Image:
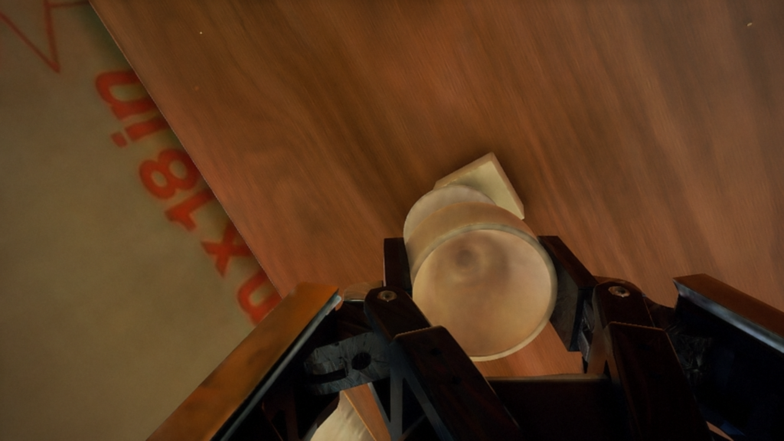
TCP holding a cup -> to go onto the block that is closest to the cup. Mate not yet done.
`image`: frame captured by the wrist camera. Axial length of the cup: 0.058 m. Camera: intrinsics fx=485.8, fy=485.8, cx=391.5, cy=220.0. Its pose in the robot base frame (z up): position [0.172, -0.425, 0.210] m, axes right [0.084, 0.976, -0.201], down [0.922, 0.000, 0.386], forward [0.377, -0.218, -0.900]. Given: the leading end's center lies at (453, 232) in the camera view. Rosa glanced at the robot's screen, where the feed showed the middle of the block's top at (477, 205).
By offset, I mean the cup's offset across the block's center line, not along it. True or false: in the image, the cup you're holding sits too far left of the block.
True

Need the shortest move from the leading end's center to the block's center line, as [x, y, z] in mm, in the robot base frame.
[-8.0, 9.6, 0.0]

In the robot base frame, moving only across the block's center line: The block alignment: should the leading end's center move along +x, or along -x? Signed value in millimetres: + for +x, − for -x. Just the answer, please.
-8.0

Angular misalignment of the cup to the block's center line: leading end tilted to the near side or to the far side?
far side

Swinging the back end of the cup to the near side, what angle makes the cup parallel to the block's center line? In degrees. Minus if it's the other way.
-6.7

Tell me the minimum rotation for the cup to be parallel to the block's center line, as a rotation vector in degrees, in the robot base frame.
[14, 4, 0]

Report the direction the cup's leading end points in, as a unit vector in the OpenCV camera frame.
[-0.03, -0.31, 0.95]

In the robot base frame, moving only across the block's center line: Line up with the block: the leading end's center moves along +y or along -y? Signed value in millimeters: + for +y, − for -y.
9.6

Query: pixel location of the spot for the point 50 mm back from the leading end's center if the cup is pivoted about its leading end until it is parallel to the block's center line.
(439, 296)

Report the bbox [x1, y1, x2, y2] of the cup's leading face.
[403, 184, 502, 278]

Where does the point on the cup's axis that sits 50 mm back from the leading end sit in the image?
(477, 285)

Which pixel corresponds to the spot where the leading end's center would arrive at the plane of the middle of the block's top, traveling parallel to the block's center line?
(455, 222)

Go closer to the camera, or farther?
Closer.

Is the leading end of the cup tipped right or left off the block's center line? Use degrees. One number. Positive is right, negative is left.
-12.9

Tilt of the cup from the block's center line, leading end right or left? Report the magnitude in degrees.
left, 12.9°
